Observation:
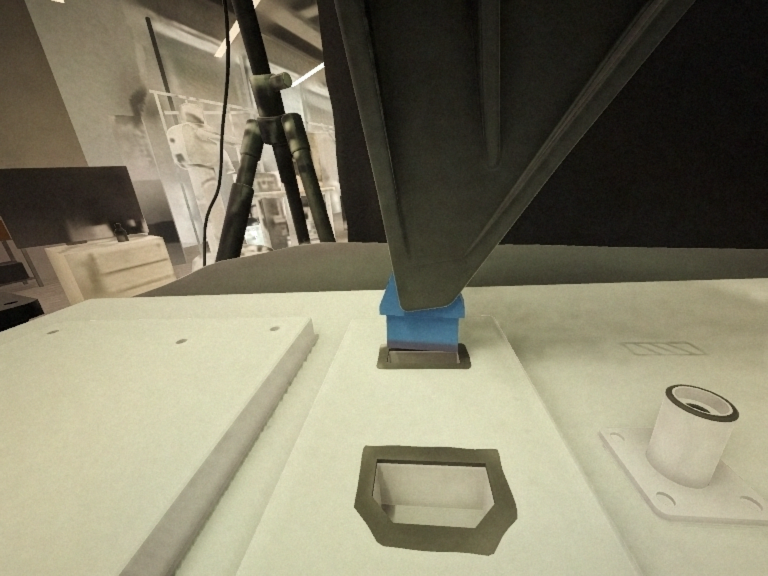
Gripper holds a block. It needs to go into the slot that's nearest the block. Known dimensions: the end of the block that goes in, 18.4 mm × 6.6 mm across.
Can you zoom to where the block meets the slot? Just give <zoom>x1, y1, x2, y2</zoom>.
<zoom>350, 270, 500, 420</zoom>
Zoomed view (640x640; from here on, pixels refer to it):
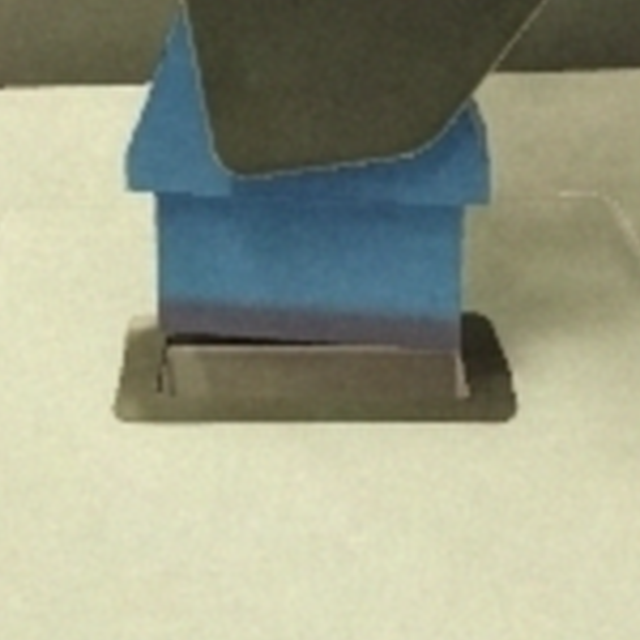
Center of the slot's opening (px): (311, 364)
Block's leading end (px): (311, 320)
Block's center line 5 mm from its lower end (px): (310, 245)
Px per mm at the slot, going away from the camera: 8.8
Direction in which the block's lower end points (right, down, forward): [0.03, 0.98, 0.20]
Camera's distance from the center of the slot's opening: 8.3 cm
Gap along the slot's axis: 3.2 mm
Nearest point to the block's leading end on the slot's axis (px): (309, 321)
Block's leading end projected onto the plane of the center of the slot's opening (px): (312, 363)

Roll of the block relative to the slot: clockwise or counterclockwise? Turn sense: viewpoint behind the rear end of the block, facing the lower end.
Clockwise

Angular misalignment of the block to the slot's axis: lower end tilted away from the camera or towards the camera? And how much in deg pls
9° towards

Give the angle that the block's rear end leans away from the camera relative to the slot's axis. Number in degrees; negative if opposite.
9

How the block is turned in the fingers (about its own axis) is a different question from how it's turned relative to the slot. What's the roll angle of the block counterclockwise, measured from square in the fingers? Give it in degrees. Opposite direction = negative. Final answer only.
-7

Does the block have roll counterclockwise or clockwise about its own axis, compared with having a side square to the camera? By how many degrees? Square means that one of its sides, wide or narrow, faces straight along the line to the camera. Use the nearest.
7° clockwise
